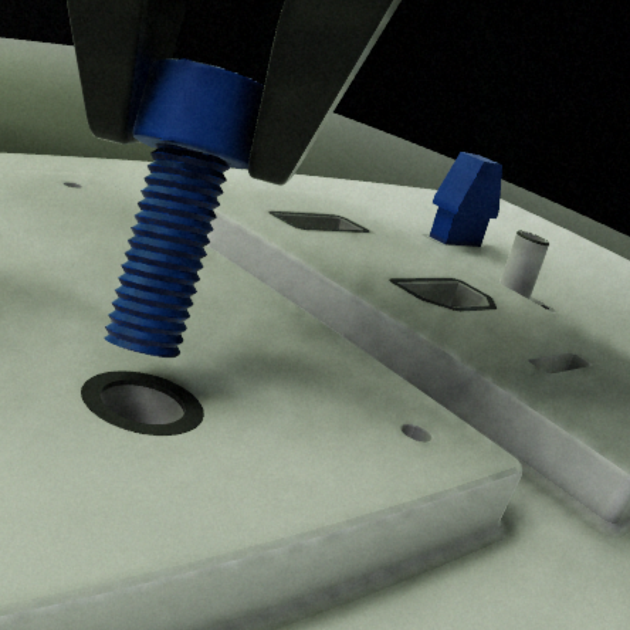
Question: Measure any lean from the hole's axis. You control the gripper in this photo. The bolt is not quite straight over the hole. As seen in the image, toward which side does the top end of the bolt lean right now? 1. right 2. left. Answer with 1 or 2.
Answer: 1
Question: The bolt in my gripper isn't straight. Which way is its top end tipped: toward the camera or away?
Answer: Away from the camera.
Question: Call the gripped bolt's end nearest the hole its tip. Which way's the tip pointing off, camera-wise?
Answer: Toward the camera.
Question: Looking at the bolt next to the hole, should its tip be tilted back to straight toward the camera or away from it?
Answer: Its tip should be tilted back away from the camera.
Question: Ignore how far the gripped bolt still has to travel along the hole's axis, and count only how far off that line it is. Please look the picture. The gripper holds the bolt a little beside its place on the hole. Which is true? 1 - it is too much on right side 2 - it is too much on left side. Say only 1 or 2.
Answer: 2
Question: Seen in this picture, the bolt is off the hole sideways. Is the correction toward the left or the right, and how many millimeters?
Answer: Toward the right, 1.4 mm
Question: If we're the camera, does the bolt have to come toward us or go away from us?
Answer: toward us
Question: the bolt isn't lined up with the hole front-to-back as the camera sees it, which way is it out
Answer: back, away from the camera
